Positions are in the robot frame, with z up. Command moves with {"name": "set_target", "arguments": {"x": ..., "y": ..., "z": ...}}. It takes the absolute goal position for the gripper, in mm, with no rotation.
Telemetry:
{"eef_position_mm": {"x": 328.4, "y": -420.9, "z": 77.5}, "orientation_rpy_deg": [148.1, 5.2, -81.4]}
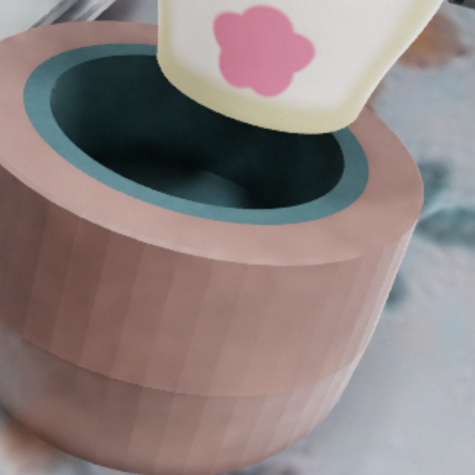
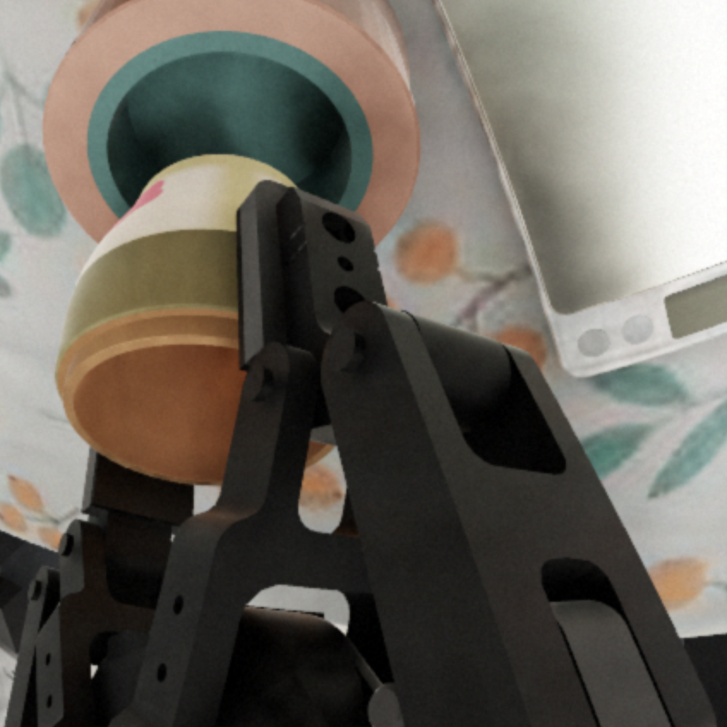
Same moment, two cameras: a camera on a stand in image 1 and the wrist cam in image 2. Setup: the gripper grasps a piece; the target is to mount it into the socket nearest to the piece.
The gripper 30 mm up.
{"name": "set_target", "arguments": {"x": 328.4, "y": -420.9, "z": 107.5}}
